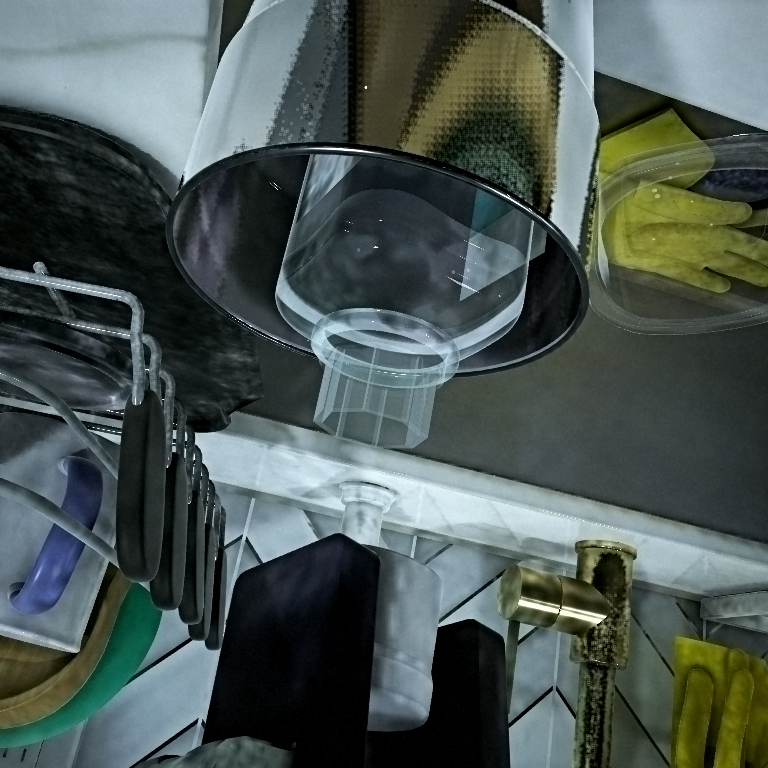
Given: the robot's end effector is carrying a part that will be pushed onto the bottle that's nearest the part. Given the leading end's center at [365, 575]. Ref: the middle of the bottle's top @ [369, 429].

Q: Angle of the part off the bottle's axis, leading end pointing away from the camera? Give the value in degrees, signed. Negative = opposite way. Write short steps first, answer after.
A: If it were straight, the part would be seen about 81° from end-on
It's seen about 69° from end-on
Its rear end leans 81 - 69 = 12° closer to the camera, so its leading end points farther from the camera
Final answer: 12
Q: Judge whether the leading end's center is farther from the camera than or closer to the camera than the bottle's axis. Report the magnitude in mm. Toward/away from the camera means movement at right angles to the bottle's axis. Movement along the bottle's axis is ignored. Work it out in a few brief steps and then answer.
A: Leading end at [365, 575], bottle at [369, 429]
Gap along the axis ≈ 22.2 mm
Pushed straight on, it lands at [390, 434]
Its miss has a component of 0.7 px farther from the camera
Scale that way ≈ 2.1 px/mm
Offset = 0.7 / 2.1 = 0.3 mm
Final answer: Farther, 0.3 mm
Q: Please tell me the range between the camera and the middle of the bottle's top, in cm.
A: 12.8 cm
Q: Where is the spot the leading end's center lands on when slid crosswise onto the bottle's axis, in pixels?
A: [342, 570]
